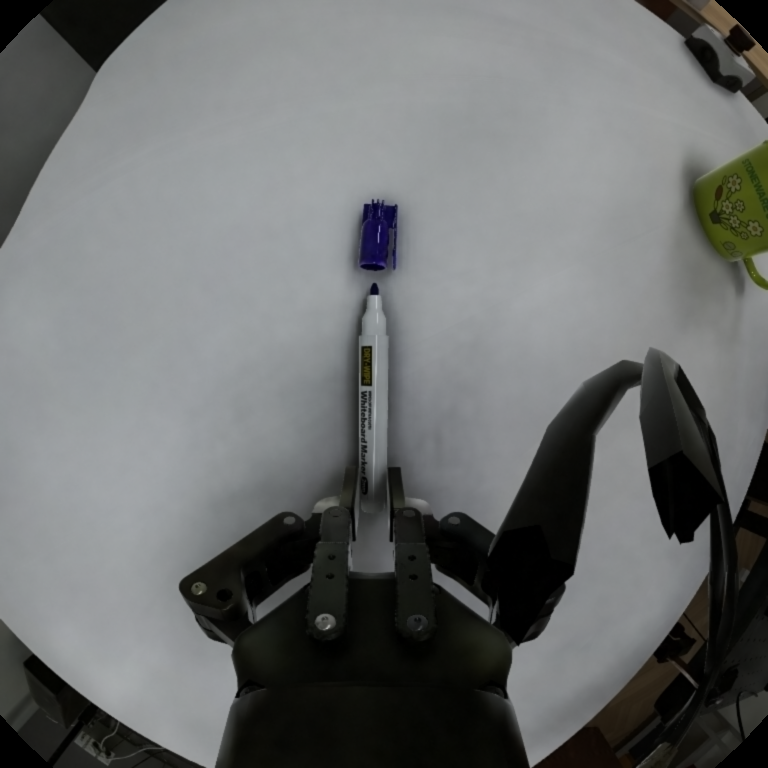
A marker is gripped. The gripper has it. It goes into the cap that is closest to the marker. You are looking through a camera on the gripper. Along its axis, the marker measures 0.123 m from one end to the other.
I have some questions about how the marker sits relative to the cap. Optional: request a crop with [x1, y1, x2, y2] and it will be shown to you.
[320, 240, 420, 340]
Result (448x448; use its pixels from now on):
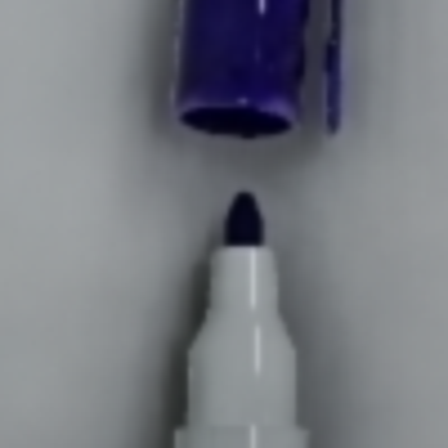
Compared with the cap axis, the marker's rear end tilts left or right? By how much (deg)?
Right, 4°
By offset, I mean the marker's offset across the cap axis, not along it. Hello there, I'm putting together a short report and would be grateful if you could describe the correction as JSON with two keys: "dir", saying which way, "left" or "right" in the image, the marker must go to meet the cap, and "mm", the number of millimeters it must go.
{"dir": "left", "mm": 1.7}
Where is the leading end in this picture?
x=244, y=191
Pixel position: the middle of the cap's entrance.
x=235, y=121
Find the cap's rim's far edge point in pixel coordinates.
x=234, y=136
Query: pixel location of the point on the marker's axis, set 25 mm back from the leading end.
x=242, y=400
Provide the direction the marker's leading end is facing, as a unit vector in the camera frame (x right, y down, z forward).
[0.01, -1.00, -0.04]
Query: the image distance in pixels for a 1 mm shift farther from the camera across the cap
2.3
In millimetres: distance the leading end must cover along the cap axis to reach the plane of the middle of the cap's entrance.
8.5 mm
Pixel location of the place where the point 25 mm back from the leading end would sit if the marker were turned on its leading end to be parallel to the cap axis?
x=228, y=399
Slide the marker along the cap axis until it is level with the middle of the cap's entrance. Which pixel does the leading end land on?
x=250, y=122
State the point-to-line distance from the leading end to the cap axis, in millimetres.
1.7 mm
